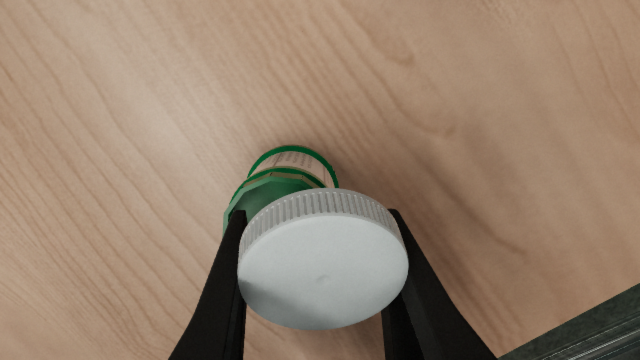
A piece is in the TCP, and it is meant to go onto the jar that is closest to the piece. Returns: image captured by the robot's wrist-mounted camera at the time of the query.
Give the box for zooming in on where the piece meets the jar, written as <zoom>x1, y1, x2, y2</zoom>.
<zoom>140, 30, 470, 360</zoom>
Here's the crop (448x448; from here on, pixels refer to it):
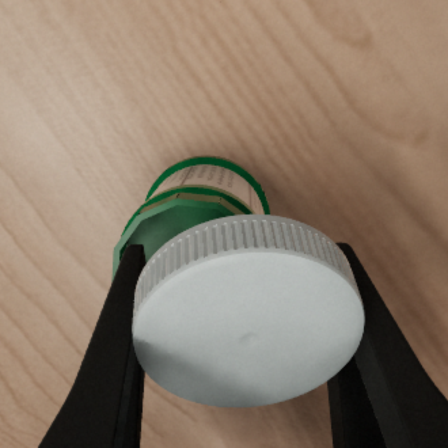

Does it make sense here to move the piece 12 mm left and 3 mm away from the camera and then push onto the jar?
Not yet. Swing the piece's back end 8° left and 21° towards the camera, pivoting on its leading end. Then make that move, and slide it straight on.

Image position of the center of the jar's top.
[190, 276]

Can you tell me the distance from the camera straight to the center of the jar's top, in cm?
11.5 cm

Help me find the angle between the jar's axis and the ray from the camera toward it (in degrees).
22°

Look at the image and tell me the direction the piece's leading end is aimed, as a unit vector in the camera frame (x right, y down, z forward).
[-0.09, -0.58, 0.81]

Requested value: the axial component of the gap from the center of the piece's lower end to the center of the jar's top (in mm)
16 mm

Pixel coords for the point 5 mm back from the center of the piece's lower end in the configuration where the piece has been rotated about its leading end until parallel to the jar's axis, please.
[245, 313]

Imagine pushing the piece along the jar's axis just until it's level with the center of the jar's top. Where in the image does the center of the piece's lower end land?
[245, 271]
